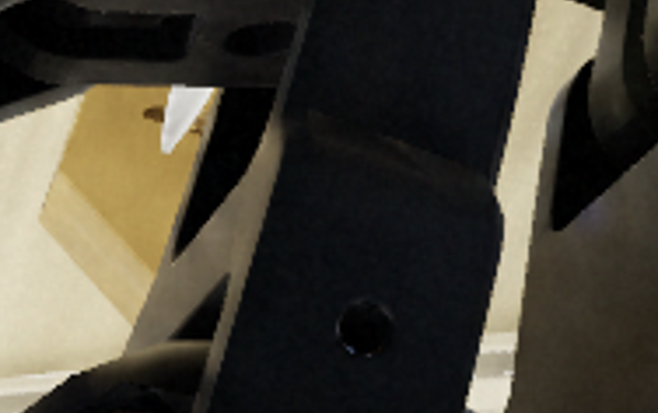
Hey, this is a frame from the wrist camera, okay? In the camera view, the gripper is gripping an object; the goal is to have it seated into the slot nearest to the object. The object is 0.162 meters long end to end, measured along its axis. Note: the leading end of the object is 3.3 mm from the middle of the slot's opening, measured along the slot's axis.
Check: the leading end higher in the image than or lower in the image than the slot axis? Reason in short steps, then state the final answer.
Leading end at (235, 172), slot at (241, 133)
Gap along the axis ≈ 3.3 mm
Pushed straight in, it lands at (231, 176)
Its miss has a component of 43.3 px down in the image
Scale that way ≈ 8.54 px/mm
Offset = 43.3 / 8.54 = 5.1 mm
Final answer: Lower

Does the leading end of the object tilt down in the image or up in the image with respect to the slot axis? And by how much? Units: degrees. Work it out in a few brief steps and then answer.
Leading end at (235, 172)
10 mm back along its center line: (257, 138)
If it were straight, that would be at (248, 156)
The difference has a component of 19.0 px up in the image
At about 8.96 px/mm, that's 19.0 / 8.96 = 2.1 mm
Its back end leans asin(2.1 / 10) = 12° that way, so its leading end points down in the image
Final answer: Down, 12 deg

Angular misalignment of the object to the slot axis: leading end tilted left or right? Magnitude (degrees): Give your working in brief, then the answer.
Leading end at (235, 172)
10 mm back along its center line: (257, 138)
If it were straight, that would be at (248, 156)
The difference has a component of 9.2 px right
At about 8.95 px/mm, that's 9.2 / 8.95 = 1.0 mm
Its back end leans asin(1.0 / 10) = 6° that way, so its leading end points left
Final answer: Left, 6 deg

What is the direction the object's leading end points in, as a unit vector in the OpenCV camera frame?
[-0.30, 0.49, 0.82]

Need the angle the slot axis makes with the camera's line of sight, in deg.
13 deg
